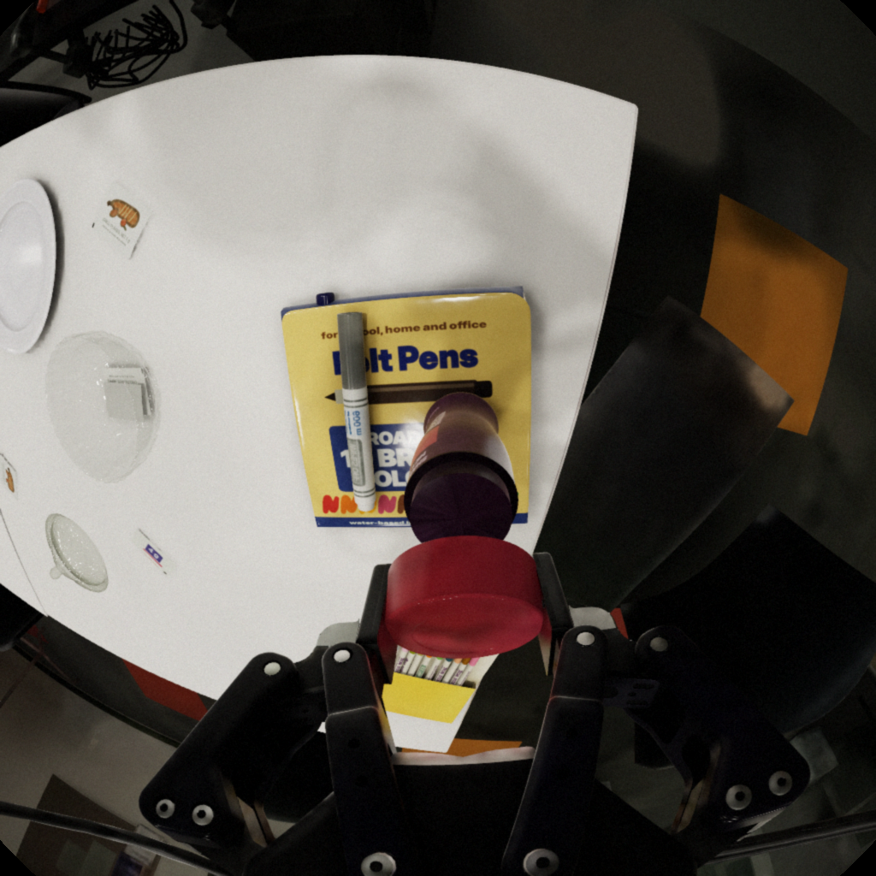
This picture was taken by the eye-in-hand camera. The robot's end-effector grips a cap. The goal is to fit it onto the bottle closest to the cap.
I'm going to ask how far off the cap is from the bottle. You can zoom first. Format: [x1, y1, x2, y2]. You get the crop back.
[310, 410, 610, 710]
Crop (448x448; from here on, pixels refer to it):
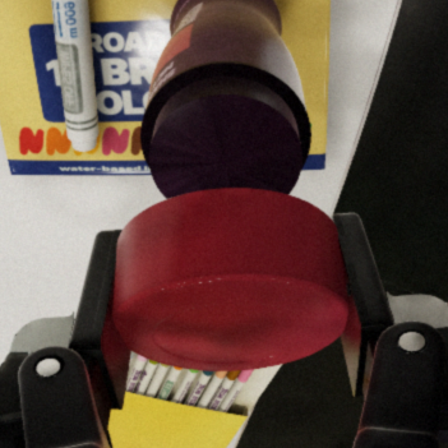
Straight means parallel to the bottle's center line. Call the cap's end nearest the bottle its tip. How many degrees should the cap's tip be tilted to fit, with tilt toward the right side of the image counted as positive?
2°
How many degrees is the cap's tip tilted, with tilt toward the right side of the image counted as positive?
-2°
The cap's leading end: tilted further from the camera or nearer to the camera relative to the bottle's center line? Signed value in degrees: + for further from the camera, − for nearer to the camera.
-18
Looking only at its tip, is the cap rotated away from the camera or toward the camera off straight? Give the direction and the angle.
Toward the camera, 18°
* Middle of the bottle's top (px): [225, 162]
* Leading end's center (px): [228, 252]
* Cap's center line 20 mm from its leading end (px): [231, 333]
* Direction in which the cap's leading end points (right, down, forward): [0.00, -0.64, 0.77]
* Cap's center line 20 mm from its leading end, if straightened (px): [228, 317]
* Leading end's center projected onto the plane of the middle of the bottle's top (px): [228, 163]
